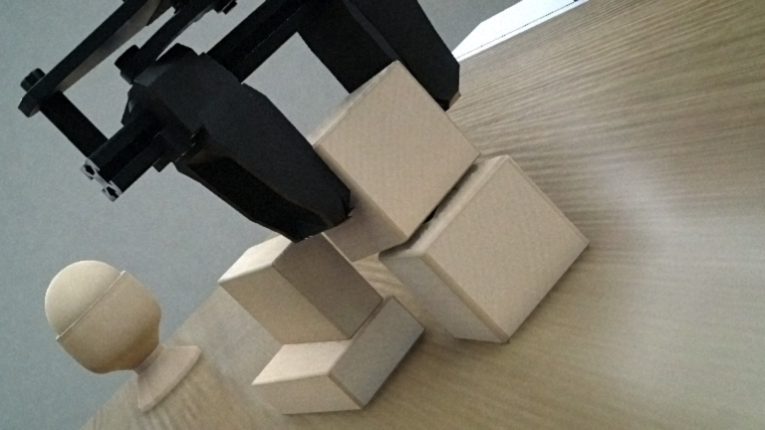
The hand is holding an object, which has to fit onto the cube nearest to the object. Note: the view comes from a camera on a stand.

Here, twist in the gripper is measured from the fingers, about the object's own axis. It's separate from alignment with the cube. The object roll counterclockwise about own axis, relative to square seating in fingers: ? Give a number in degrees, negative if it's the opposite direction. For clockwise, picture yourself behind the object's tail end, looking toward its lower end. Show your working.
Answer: Across its lower end, its midline runs from (377, 254) to (452, 167)
Square in the fingers, that would run from (377, 254) to (452, 167)
So it's rolled about 0°
Answer: 0
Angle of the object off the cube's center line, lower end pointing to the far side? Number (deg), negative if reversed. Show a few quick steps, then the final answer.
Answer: Lower end at (415, 209)
20 mm back along its center line: (358, 149)
If it were straight, that would be at (358, 150)
The difference has a component of 0.1 px to the far side
At about 0.5 px/mm, that's 0.1 / 0.5 = 0.2 mm
Its tail end leans asin(0.2 / 20) = 1° that way, so its lower end points to the near side
Answer: -1
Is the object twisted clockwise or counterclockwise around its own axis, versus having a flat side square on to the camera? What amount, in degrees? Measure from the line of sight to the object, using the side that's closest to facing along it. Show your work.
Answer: Across its lower end, its midline runs from (377, 254) to (452, 167)
Square to the camera, that would run from (368, 253) to (462, 165)
So it's rolled about 28° counterclockwise
Answer: 28 degrees counterclockwise
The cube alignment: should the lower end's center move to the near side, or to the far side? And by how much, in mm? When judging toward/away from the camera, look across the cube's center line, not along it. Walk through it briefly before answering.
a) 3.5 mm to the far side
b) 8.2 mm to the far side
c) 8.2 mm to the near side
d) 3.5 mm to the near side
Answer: Lower end at (415, 209), cube at (437, 206)
Gap along the axis ≈ 1.4 mm
Pushed straight on, it lands at (419, 213)
Its miss has a component of 7.2 px to the far side
Scale that way ≈ 0.88 px/mm
Offset = 7.2 / 0.88 = 8.2 mm
Answer: c
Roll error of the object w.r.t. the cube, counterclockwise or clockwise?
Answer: counterclockwise
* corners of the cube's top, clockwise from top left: (456, 166), (507, 151), (416, 252), (373, 257)
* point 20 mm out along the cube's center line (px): (378, 144)
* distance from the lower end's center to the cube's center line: 9.2 mm
